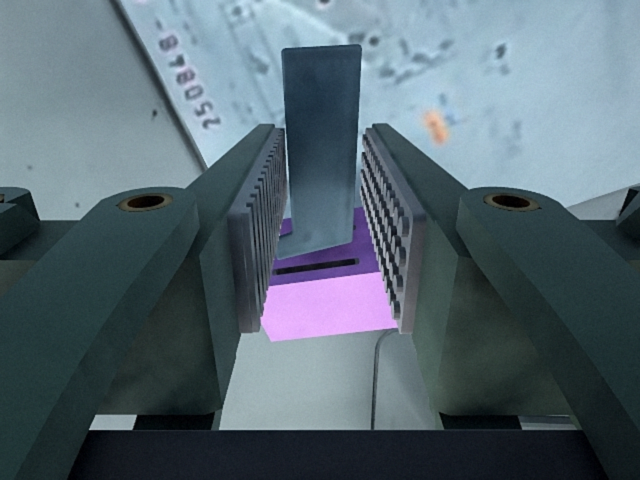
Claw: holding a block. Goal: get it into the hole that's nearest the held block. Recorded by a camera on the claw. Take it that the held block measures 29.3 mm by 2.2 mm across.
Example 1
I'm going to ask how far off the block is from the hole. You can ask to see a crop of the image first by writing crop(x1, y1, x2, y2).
crop(90, 10, 470, 390)
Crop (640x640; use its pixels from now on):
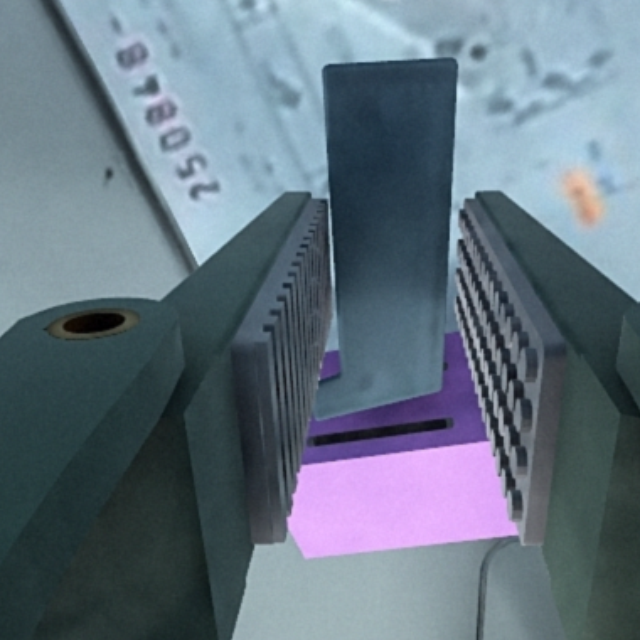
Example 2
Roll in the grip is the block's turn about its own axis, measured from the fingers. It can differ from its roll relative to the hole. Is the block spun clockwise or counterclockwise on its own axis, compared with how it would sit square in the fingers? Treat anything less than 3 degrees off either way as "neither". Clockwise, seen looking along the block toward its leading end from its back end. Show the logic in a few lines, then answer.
Across its leading end, its midline runs from (314,419) to (439,391)
Square in the fingers, that would run from (311,403) to (446,407)
So it's rolled about 24° counterclockwise
Answer: Counterclockwise
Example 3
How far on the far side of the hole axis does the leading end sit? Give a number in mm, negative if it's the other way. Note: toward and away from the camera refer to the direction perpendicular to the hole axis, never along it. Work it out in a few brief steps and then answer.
Leading end at (379,405), hole at (379,432)
Gap along the axis ≈ 10.7 mm
Pushed straight in, it lands at (389,437)
Its miss has a component of 7.8 px towards the camera
Scale that way ≈ 3.43 px/mm
Offset = 7.8 / 3.43 = 2.3 mm
Answer: -2.3
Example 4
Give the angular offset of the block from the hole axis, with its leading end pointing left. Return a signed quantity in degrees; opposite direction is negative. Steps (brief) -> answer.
Leading end at (379,405)
50 mm back along its center line: (387,159)
If it were straight, that would be at (314,193)
The difference has a component of 83.1 px right
At about 6.19 px/mm, that's 83.1 / 6.19 = 13.4 mm
Its back end leans asin(13.4 / 50) = 16° that way, so its leading end points left
Answer: 16
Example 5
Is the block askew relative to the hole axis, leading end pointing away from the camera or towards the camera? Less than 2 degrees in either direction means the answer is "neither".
Towards
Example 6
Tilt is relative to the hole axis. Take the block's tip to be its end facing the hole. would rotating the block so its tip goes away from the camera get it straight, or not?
yes
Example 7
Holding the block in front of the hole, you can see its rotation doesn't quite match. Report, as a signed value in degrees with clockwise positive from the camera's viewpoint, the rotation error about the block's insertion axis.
-25 degrees
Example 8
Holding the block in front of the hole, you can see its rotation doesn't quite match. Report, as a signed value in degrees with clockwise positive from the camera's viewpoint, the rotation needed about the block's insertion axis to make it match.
+25 degrees
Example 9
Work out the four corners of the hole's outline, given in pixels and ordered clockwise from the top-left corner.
(314,436), (446,418), (447,428), (313,446)
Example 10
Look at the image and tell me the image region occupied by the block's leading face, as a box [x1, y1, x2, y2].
[313, 389, 441, 422]
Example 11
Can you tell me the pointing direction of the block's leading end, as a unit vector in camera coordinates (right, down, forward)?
[-0.03, 0.84, 0.55]
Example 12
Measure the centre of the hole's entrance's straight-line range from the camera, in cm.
15.0 cm
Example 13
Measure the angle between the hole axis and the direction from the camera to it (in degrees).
41 degrees
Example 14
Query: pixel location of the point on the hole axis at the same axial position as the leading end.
(368,400)
